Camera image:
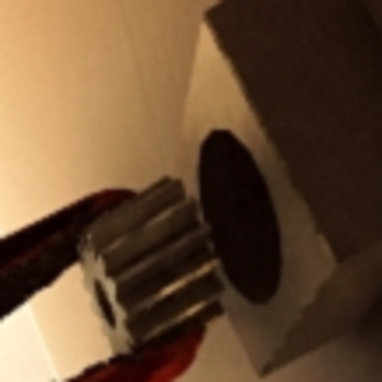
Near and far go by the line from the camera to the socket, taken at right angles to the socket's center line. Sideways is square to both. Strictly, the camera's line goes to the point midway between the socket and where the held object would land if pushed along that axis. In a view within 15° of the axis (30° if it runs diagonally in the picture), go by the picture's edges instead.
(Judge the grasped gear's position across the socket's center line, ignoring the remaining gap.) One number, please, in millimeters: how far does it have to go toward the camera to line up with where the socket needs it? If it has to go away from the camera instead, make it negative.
+12.7 mm

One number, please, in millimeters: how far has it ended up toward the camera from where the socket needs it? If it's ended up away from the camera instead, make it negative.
-12.7 mm

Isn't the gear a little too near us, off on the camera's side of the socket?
No
